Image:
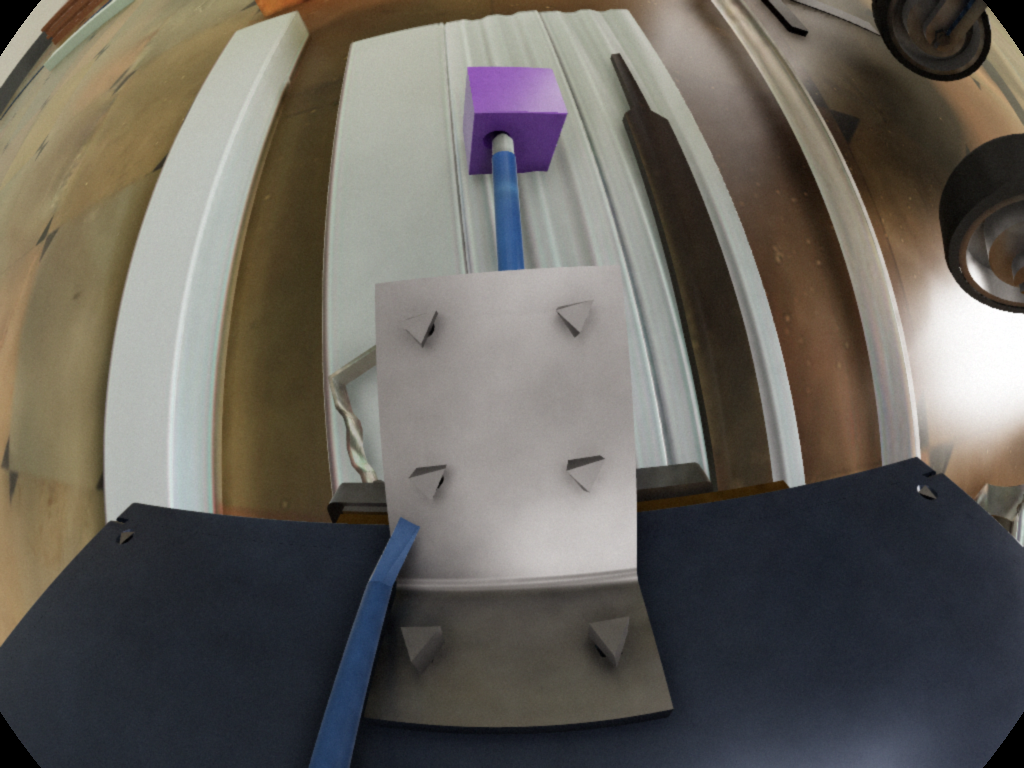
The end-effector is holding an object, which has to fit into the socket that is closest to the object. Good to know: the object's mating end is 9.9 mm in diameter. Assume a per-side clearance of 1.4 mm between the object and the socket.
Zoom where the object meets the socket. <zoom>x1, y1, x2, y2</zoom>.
<zoom>460, 100, 570, 210</zoom>
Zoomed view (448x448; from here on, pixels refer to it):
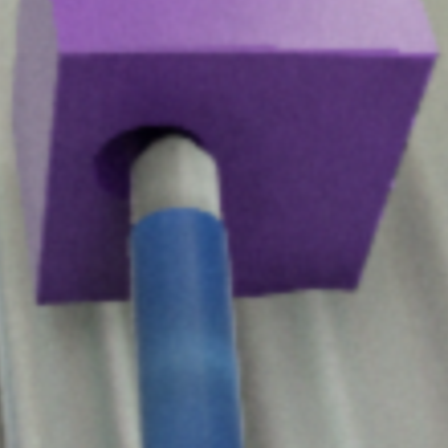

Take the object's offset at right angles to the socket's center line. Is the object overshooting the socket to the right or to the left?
right

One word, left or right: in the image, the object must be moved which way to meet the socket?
left

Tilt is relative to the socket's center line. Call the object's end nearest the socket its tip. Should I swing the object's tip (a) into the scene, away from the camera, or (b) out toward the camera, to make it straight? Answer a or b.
a

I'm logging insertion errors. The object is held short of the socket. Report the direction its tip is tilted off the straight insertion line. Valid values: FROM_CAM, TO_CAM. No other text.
TO_CAM

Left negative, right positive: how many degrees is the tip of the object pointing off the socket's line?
5.3°

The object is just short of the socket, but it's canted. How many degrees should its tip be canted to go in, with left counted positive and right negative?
+5.3°

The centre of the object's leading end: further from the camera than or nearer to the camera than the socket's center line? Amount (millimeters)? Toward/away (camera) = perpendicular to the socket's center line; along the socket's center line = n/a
nearer, 4.2 mm

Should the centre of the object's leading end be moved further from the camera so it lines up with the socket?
yes

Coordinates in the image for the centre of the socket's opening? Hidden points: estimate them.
(150, 164)

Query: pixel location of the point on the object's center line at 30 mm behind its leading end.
(187, 377)

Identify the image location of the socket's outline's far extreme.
(158, 200)

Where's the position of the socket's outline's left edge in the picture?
(92, 175)

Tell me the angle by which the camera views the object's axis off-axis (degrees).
49.9°

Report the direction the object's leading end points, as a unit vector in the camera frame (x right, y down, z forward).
[-0.06, -0.99, 0.11]

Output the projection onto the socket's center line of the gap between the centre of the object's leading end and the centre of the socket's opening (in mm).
2.5 mm

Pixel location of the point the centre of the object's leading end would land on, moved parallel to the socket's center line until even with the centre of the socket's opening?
(168, 134)
